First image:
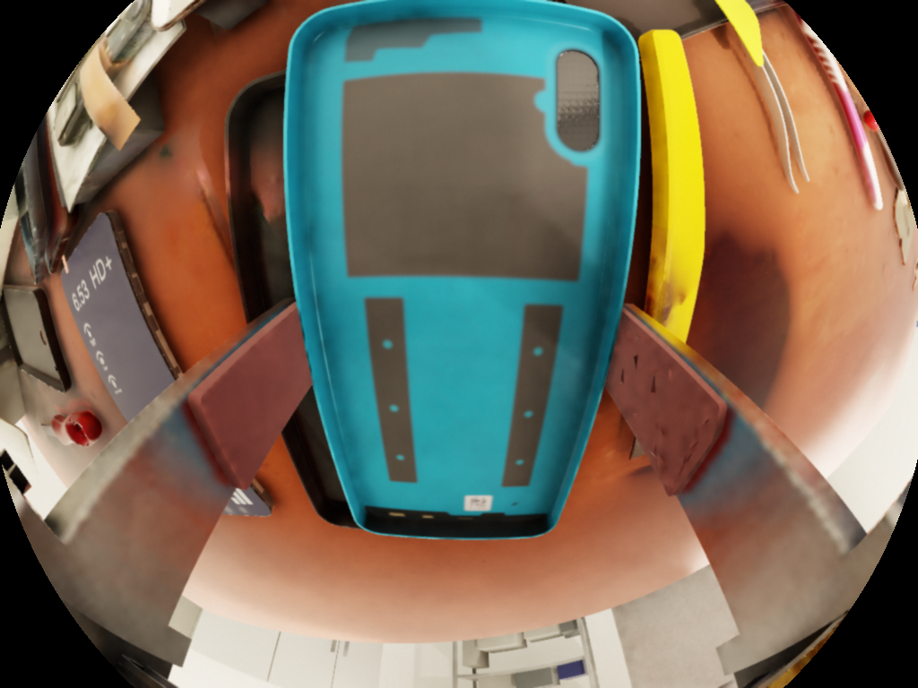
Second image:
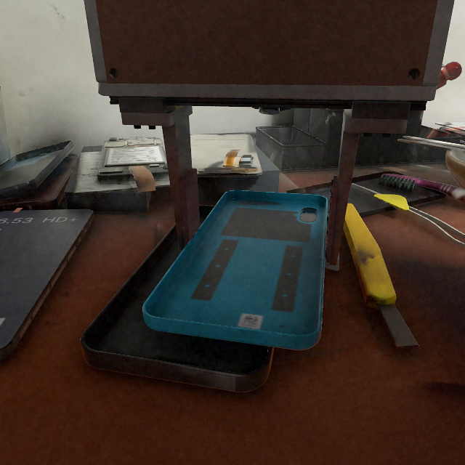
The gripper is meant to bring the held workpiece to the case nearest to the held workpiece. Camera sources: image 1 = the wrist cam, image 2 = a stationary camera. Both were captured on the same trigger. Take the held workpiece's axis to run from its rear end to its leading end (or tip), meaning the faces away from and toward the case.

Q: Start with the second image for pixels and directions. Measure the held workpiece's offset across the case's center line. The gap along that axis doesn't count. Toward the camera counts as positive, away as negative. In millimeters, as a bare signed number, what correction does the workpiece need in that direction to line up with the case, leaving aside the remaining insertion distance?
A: 6.9
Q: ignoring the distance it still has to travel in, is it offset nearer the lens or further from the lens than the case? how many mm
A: further from the lens, 6.9 mm
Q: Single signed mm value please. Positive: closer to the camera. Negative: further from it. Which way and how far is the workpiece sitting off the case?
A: -6.9
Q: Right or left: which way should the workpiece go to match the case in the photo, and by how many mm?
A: Left, 24.3 mm
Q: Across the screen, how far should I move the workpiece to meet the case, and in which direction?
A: 24.3 mm to the left
